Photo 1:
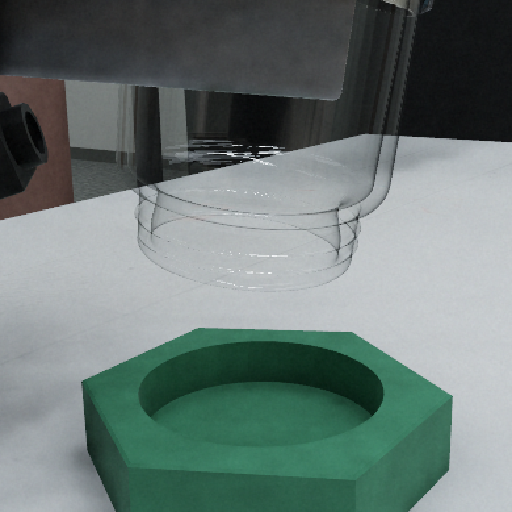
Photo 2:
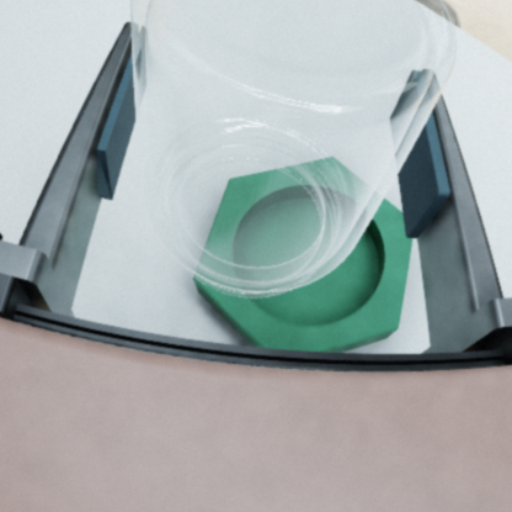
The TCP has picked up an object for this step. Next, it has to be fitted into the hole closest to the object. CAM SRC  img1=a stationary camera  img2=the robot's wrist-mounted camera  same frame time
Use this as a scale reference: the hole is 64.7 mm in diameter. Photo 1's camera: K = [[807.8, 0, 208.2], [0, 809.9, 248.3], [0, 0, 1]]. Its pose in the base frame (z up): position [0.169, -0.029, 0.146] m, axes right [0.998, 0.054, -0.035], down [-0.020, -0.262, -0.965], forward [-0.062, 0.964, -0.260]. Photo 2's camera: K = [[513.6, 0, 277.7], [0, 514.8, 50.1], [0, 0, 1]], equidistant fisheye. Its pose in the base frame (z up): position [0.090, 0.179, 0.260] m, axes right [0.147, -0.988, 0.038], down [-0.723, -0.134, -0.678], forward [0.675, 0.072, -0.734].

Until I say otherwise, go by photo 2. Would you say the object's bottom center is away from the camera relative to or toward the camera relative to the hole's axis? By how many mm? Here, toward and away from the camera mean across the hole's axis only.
3 mm toward
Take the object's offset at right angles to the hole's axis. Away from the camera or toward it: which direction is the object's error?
Toward the camera.
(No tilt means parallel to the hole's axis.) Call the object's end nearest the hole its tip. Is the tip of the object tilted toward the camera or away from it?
toward
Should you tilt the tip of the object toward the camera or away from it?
away
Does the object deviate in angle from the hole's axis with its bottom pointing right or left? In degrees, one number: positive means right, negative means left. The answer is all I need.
-6
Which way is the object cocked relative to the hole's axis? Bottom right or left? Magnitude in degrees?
6° left
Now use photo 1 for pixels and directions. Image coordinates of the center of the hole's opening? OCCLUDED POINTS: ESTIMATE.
[259, 386]
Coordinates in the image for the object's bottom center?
[243, 248]
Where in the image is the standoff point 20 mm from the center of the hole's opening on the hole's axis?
[258, 315]
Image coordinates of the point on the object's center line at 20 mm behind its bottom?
[251, 181]
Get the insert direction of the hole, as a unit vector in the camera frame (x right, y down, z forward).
[0.04, 0.96, 0.26]
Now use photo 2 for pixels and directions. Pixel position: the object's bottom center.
[248, 222]
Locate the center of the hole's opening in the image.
[309, 251]
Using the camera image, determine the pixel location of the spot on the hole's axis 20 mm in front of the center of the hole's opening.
[314, 234]
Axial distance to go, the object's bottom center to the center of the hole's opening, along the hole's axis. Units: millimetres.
31 mm
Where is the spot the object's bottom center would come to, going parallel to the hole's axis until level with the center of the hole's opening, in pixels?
[249, 251]
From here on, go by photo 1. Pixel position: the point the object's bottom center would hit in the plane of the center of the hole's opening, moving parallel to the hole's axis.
[246, 350]
